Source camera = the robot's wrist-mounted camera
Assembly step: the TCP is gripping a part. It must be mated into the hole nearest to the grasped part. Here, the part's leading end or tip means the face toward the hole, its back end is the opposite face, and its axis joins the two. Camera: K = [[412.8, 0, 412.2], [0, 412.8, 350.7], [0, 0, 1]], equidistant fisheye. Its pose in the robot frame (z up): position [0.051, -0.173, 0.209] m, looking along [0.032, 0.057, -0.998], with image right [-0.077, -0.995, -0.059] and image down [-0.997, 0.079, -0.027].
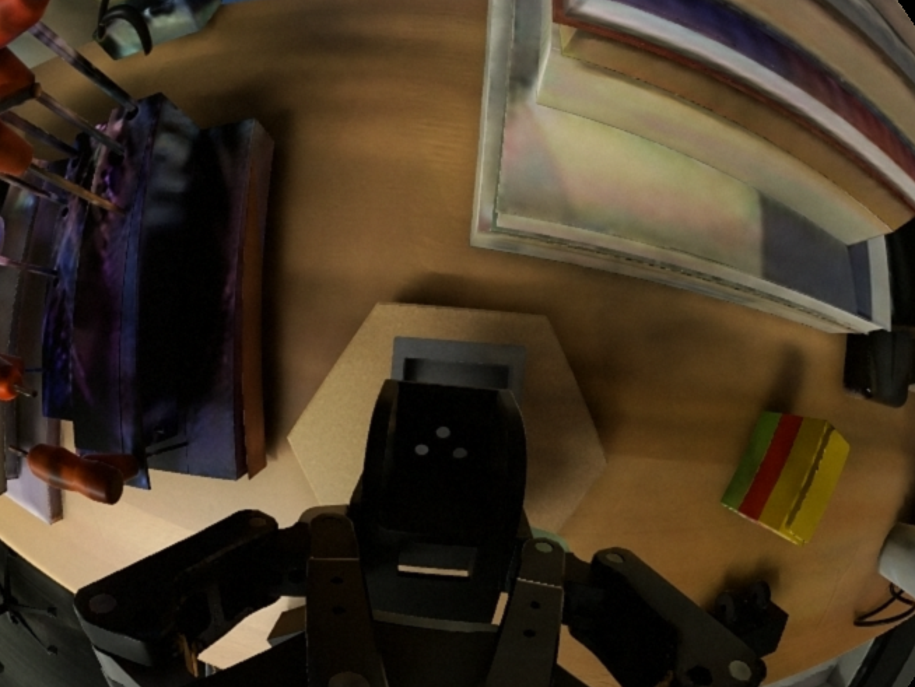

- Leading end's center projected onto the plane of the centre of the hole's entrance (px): (436, 466)
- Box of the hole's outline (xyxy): [389, 356, 513, 544]
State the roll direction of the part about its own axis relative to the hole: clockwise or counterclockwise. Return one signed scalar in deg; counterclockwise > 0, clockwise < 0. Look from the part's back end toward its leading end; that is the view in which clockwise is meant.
-1
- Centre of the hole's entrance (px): (450, 455)
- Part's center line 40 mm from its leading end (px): (433, 551)
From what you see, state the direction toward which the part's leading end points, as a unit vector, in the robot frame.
[0.23, -0.03, -0.97]
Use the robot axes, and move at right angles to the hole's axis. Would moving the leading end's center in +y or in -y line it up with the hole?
-y
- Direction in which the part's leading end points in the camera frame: [0.07, -0.20, 0.98]
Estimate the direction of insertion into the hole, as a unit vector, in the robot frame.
[0.00, 0.00, -1.00]
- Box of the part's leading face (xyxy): [373, 377, 511, 567]
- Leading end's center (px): (436, 485)
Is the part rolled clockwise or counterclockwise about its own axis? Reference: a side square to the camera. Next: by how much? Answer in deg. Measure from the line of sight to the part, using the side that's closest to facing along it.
Clockwise, 4°
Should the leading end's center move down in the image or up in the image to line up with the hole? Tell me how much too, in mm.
Up, 4.9 mm
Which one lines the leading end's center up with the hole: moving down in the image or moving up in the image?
Up
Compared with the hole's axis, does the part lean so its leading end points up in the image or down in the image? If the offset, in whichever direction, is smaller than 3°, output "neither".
Up
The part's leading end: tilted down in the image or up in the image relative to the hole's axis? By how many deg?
Up, 13°
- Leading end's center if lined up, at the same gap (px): (452, 473)
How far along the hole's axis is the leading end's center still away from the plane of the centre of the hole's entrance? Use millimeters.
Hard to tell from nearly end-on: about 20 to 40 mm. A side view would help.
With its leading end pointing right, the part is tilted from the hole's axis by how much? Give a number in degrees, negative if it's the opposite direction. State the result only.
1
